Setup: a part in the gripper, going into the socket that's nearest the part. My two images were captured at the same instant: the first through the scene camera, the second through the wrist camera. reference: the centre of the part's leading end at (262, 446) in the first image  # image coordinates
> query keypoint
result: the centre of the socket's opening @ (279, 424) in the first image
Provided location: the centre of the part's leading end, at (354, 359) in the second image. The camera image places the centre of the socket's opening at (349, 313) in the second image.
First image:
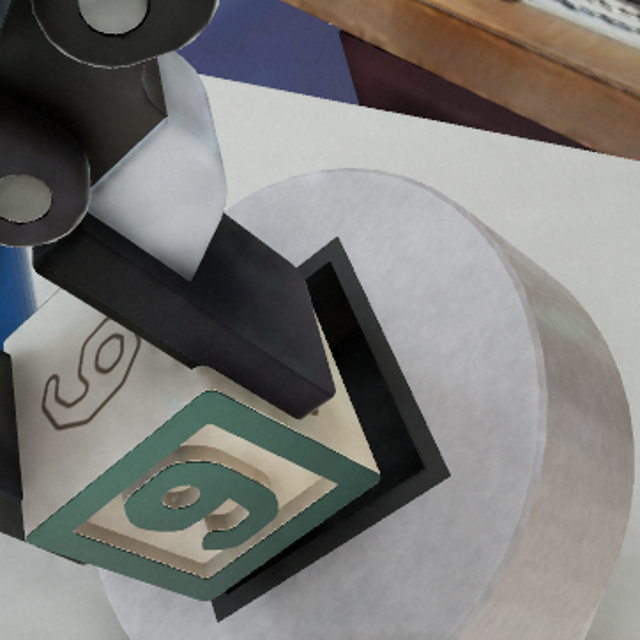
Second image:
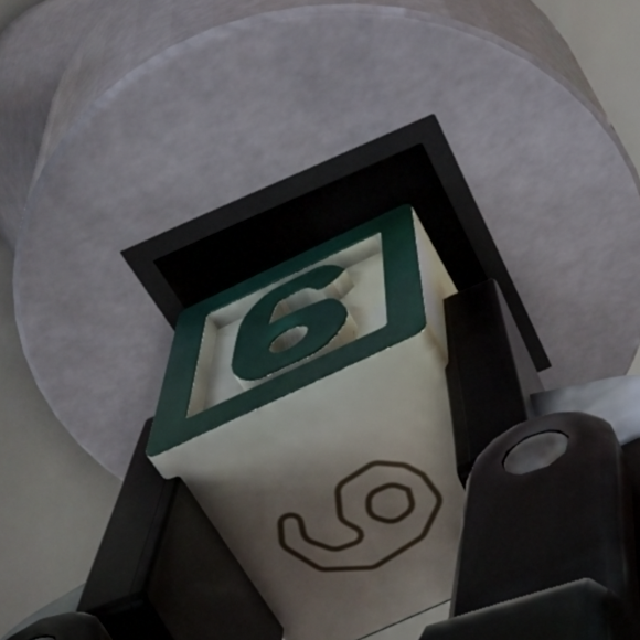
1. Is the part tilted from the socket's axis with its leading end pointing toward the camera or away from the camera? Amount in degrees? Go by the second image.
Away, 7°

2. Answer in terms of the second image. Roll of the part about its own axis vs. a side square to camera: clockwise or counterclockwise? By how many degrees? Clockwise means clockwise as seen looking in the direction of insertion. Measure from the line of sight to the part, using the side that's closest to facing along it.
Counterclockwise, 26°

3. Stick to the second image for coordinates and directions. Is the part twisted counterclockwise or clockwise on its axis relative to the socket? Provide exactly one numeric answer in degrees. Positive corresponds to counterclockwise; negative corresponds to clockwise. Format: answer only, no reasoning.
2

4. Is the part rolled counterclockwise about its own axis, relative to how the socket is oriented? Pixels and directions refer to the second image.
Yes

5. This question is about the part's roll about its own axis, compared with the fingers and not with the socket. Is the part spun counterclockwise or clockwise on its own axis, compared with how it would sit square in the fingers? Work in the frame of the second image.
Counterclockwise

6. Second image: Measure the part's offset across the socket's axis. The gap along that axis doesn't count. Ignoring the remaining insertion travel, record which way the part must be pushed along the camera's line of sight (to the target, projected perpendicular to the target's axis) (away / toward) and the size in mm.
Toward, 3.9 mm

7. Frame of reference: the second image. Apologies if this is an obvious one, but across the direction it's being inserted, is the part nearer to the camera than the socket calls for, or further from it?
further

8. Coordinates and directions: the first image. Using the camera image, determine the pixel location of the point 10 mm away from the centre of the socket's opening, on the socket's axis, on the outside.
(233, 406)

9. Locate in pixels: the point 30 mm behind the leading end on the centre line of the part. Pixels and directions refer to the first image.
(91, 363)

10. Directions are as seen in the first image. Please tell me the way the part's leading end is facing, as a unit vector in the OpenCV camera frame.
[0.68, 0.41, 0.62]

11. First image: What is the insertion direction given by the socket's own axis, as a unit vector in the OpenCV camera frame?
[0.64, 0.31, 0.70]

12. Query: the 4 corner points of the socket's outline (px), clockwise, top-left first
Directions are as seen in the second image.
(151, 260), (421, 142), (526, 360), (287, 459)

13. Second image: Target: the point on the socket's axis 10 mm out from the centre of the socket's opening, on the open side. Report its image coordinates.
(356, 362)

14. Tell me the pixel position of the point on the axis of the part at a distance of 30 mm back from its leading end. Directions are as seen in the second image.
(360, 509)

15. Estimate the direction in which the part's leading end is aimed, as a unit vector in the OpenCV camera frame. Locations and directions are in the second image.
[-0.12, -0.49, 0.86]

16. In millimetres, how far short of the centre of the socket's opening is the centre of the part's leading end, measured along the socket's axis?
3.9 mm

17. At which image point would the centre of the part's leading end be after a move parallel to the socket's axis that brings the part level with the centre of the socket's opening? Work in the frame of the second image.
(352, 340)

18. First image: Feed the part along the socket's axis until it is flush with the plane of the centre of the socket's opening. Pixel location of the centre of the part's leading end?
(280, 452)

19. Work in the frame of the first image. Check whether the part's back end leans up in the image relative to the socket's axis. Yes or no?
Yes
